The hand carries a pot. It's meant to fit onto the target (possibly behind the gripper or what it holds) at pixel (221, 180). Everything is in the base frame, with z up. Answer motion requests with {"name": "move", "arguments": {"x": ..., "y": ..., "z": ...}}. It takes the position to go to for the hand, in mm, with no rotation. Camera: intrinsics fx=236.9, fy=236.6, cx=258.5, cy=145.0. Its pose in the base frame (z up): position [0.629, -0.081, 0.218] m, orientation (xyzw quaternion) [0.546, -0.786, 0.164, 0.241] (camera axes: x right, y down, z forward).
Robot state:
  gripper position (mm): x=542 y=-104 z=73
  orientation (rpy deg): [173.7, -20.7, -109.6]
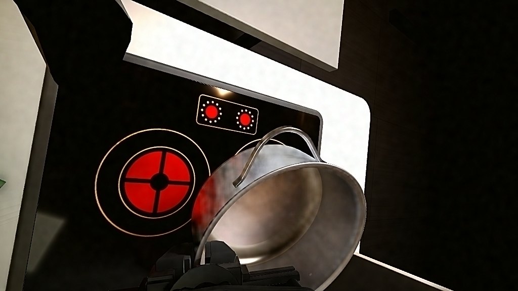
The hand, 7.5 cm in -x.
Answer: {"name": "move", "arguments": {"x": 467, "y": -104, "z": 73}}
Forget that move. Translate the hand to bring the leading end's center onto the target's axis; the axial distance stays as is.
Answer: {"name": "move", "arguments": {"x": 558, "y": -100, "z": 73}}
